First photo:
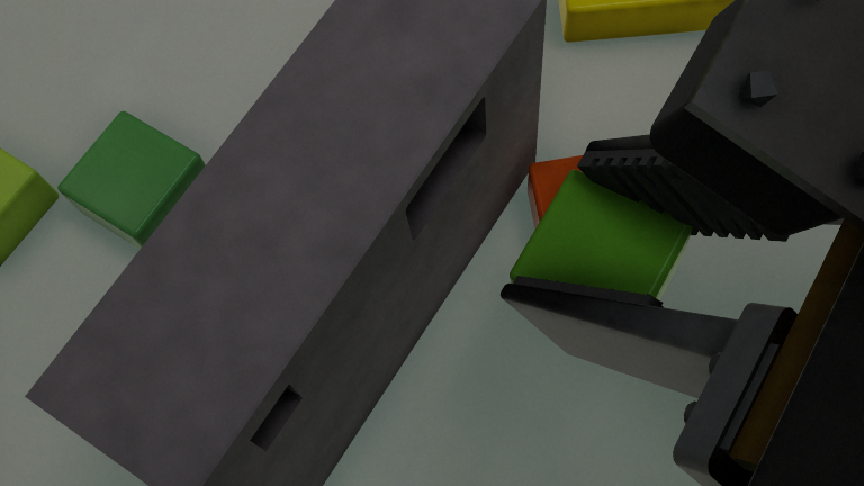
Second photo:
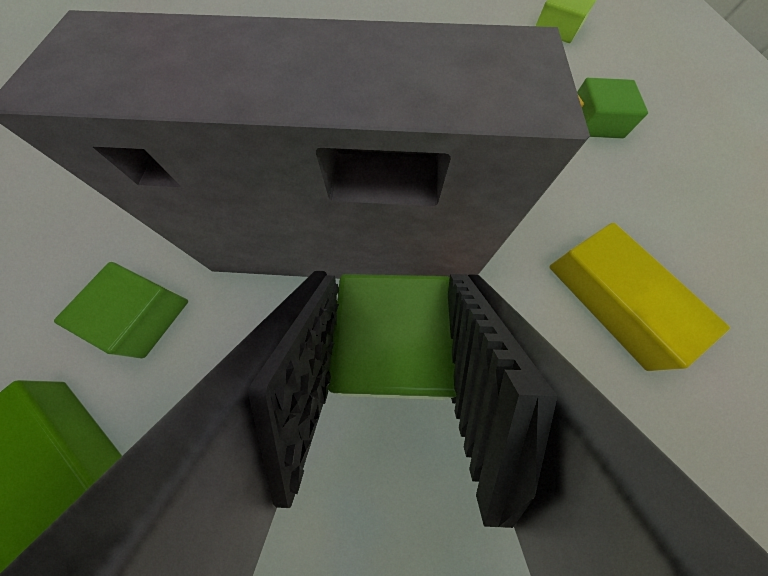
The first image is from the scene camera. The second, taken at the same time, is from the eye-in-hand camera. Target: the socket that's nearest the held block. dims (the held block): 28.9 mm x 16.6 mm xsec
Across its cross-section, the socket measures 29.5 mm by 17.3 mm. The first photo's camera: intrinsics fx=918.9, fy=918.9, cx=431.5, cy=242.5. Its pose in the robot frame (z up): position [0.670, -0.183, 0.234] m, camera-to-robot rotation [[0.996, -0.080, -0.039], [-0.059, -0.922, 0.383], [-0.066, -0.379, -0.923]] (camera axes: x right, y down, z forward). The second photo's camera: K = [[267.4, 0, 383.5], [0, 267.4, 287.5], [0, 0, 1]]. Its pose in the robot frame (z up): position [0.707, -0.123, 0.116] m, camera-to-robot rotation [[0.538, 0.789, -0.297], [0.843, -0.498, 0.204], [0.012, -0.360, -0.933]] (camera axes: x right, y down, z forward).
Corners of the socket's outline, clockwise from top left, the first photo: [484, 94], [486, 135], [413, 242], [405, 209]
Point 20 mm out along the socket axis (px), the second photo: [377, 253]
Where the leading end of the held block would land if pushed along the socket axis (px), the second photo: [398, 226]
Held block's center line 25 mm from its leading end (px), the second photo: [393, 379]
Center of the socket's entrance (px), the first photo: [448, 170]
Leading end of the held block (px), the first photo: [540, 233]
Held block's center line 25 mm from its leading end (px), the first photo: [644, 284]
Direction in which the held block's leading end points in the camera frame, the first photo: [-0.85, -0.43, 0.30]

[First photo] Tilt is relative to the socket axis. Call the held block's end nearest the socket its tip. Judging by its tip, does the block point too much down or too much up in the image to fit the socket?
down

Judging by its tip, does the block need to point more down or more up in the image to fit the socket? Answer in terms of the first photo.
up
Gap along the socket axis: 20 mm
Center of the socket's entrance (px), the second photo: [382, 180]

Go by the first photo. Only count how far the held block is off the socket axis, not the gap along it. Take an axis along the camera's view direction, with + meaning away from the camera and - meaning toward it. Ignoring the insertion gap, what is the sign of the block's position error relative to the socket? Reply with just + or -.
+
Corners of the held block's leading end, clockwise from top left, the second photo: [339, 272], [452, 274], [441, 299], [348, 297]

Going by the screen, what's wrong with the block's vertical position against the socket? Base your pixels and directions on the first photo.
It's low

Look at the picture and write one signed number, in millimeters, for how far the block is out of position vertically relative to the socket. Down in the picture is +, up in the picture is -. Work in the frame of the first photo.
+3 mm
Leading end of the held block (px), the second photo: [394, 286]
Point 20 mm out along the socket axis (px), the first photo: [532, 215]

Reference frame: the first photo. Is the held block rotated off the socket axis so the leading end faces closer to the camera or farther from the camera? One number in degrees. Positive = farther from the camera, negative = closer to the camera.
+3
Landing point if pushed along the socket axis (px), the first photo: [464, 191]

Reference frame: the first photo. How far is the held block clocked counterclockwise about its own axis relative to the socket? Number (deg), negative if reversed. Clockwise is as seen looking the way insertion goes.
+1
